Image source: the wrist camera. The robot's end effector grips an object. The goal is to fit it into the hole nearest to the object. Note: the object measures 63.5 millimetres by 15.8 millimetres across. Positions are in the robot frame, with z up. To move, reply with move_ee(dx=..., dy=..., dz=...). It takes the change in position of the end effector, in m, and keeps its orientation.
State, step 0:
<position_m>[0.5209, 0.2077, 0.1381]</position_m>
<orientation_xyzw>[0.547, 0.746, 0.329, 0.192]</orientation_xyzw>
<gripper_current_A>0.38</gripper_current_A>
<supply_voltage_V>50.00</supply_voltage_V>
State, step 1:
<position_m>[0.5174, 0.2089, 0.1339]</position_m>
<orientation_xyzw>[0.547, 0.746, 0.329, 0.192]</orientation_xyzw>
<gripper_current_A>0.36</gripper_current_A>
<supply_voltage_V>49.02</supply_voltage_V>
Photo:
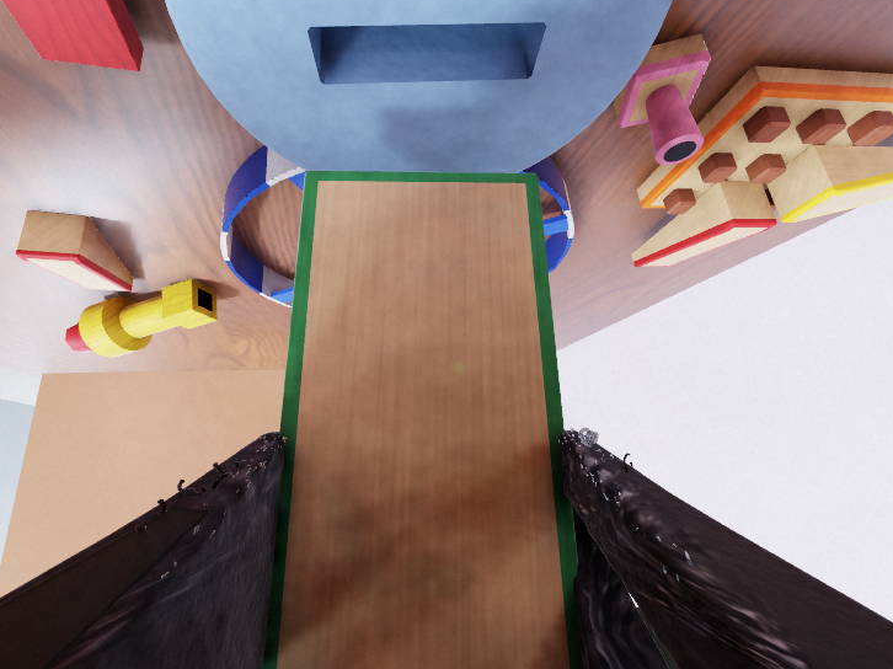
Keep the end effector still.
move_ee(dx=0.0000, dy=0.0000, dz=0.0000)
